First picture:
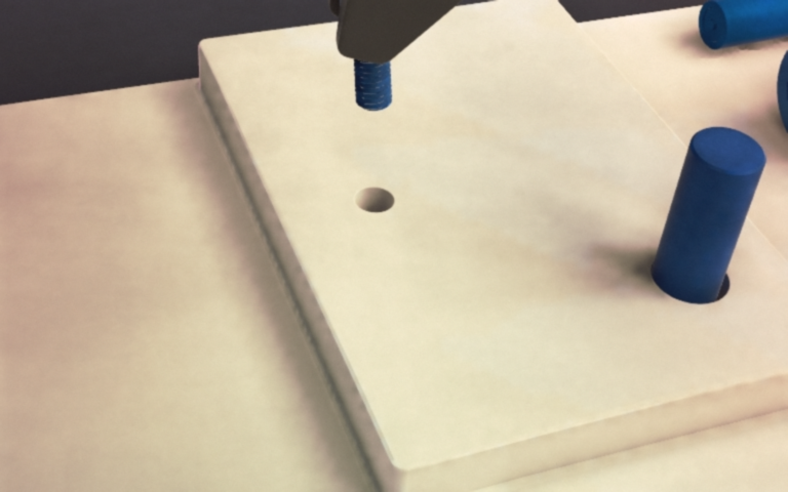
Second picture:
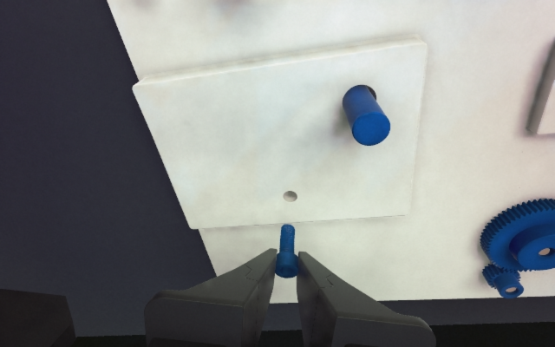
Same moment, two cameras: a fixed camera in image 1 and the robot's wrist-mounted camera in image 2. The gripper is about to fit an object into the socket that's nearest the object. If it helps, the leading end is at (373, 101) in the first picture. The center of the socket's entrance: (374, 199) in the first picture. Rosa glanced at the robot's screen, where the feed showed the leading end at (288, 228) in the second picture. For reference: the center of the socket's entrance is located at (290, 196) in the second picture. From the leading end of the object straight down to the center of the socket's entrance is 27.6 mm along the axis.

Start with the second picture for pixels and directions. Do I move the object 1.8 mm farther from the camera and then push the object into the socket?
Not yet. That move goes the wrong way. Swing the object's rear end 6° closer to the camera, pivoting on its leading end. Move the object 1.8 mm closer to the camera. Then push it straight in.
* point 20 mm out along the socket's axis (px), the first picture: (379, 129)
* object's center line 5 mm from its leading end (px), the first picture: (373, 82)
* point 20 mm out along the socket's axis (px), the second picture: (288, 217)
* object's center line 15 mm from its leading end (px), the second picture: (287, 250)
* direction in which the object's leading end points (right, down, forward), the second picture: [0.06, -0.63, 0.78]
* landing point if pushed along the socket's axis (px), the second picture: (289, 198)
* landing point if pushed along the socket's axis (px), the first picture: (366, 199)
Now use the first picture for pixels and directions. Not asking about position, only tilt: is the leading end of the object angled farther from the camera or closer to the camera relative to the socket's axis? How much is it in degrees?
2° farther
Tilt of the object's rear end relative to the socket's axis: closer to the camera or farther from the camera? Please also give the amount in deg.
2° closer
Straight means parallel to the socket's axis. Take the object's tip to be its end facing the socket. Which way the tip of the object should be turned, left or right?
It should be turned to the left.
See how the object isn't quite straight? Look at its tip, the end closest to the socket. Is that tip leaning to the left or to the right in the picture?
Right
